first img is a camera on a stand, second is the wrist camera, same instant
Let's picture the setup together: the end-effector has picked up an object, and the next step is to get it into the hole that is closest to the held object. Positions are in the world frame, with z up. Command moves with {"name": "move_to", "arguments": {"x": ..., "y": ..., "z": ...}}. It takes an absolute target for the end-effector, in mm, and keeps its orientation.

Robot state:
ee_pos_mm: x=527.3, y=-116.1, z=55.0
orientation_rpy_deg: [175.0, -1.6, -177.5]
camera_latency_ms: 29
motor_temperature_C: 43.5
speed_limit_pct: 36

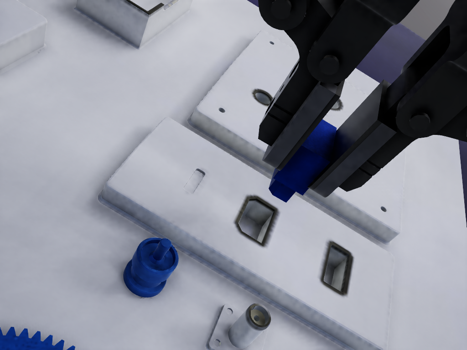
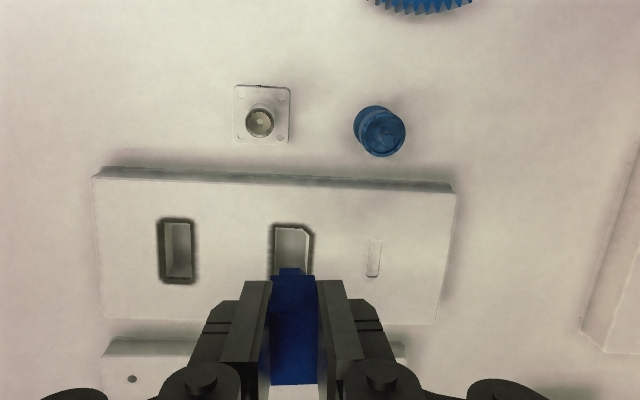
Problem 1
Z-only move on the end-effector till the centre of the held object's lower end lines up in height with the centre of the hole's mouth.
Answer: {"name": "move_to", "arguments": {"x": 527.3, "y": -116.1, "z": 35.7}}
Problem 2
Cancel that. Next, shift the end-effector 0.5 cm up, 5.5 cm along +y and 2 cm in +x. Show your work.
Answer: Now at x=527.3, y=-116.1, z=55.0
Move by x=20.0, y=55.0, z=5.0
x: 527.3 + 20.0 = 547.3
y: -116.1 + 55.0 = -61.1
z: 55.0 + 5.0 = 60.0
So: {"name": "move_to", "arguments": {"x": 547.3, "y": -61.1, "z": 60.0}}
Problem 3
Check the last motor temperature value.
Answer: 43.5 C
